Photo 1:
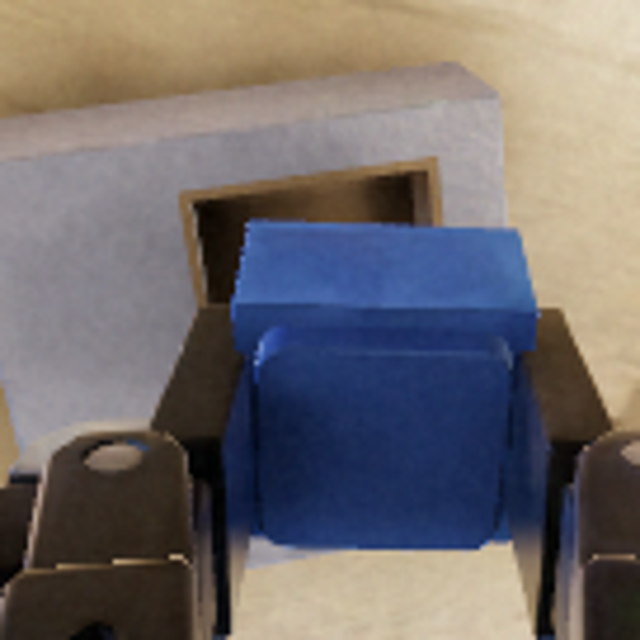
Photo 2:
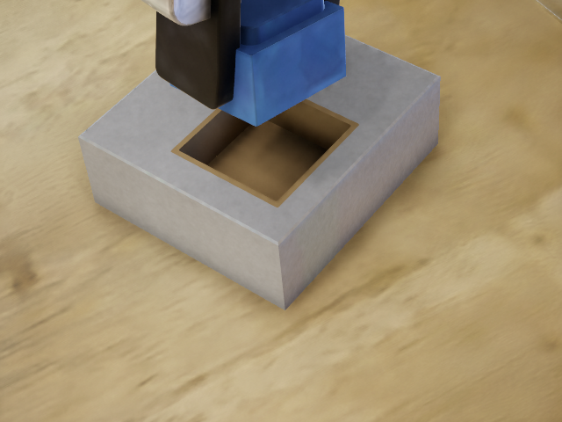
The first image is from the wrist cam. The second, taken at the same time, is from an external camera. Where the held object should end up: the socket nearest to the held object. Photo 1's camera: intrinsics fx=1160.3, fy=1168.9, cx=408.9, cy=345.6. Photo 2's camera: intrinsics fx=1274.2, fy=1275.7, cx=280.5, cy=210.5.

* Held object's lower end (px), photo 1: [380, 340]
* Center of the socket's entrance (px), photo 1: [325, 297]
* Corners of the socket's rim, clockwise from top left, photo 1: [190, 201], [428, 168], [445, 382], [226, 419]
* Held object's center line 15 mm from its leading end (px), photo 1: [381, 410]
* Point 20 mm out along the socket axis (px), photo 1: [345, 352]
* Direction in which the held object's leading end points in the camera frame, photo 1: [-0.02, -0.53, 0.85]
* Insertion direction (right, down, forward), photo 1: [-0.20, -0.39, 0.90]
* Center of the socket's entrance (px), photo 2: [265, 137]
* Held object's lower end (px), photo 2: [257, 80]
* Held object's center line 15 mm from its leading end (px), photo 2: [253, 27]
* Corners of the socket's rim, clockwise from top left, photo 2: [178, 150], [254, 79], [351, 125], [276, 201]
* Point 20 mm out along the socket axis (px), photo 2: [259, 82]
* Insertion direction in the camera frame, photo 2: [0.07, 0.66, 0.74]
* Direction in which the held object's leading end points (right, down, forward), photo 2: [0.06, 0.82, 0.57]
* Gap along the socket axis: 25 mm
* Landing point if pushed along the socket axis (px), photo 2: [265, 151]
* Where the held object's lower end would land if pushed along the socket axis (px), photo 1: [350, 271]
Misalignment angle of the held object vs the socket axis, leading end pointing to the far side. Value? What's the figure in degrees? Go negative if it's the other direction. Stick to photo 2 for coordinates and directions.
-13.0
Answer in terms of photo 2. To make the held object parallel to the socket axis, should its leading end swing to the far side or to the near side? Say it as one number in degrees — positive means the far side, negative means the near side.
+13.0
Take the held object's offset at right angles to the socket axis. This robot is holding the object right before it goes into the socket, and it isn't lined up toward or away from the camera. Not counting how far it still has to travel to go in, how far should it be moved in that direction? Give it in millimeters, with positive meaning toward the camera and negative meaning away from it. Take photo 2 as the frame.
-5 mm
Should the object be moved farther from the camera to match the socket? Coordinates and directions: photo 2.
Yes
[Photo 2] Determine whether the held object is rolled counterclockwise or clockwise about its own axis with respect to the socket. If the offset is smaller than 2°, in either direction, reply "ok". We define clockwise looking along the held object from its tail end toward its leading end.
Clockwise
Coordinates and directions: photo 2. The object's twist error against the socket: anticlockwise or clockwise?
The twist error is clockwise.
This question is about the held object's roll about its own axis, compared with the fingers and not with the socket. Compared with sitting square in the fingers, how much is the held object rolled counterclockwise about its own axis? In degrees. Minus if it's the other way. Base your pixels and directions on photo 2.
-1.7
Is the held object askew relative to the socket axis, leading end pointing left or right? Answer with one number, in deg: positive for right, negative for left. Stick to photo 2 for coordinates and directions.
-1.4
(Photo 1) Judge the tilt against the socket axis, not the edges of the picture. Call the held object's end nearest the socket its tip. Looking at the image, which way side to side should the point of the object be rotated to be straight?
Left
